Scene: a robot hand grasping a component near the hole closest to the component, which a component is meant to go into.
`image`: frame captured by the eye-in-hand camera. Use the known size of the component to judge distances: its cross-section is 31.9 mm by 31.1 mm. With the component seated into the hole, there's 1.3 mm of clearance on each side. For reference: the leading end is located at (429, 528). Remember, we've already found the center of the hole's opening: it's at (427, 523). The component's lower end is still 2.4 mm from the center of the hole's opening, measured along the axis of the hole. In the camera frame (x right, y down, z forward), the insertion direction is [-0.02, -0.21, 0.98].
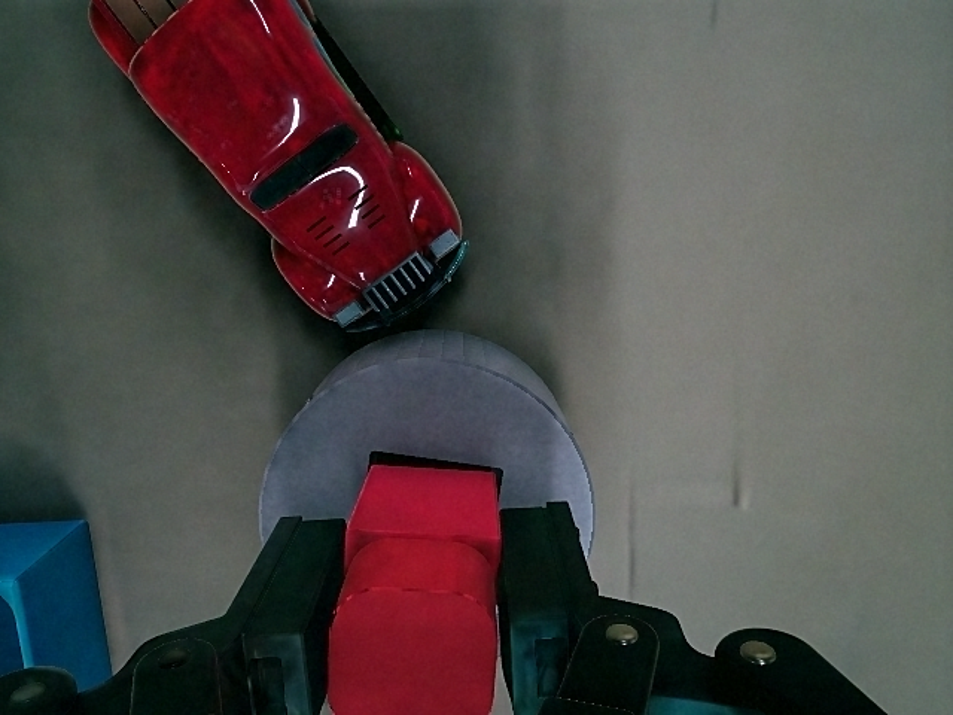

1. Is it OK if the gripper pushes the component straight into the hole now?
Not yet. Roll the component 5° clockwise, as seen from its tail end. Then guide it straight in.
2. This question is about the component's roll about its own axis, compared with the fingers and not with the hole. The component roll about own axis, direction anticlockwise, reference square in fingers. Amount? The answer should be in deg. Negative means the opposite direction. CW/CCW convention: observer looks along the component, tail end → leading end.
-7
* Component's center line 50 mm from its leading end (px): (415, 639)
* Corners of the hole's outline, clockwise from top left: (370, 450), (503, 468), (482, 592), (354, 575)
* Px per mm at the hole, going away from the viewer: 3.6
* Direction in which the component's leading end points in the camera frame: [-0.01, -0.18, 0.98]
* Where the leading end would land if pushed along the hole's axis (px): (430, 524)
